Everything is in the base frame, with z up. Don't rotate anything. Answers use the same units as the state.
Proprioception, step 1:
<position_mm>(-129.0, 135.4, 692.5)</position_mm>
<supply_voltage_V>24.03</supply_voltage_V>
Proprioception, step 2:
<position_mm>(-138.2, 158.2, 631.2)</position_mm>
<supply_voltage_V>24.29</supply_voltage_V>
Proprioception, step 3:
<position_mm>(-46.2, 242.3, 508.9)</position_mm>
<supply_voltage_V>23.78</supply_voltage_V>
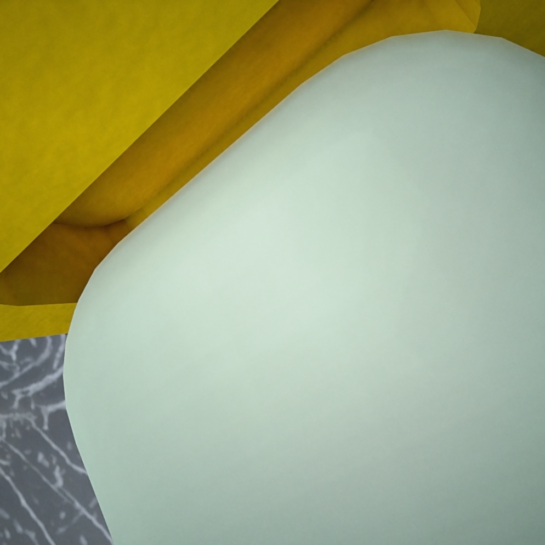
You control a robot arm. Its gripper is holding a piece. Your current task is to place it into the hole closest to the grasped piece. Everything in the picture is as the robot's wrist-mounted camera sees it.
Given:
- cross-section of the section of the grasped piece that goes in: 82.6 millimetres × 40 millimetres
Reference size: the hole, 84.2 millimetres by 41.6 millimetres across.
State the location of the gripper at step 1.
(-129.0, 135.4, 692.5)
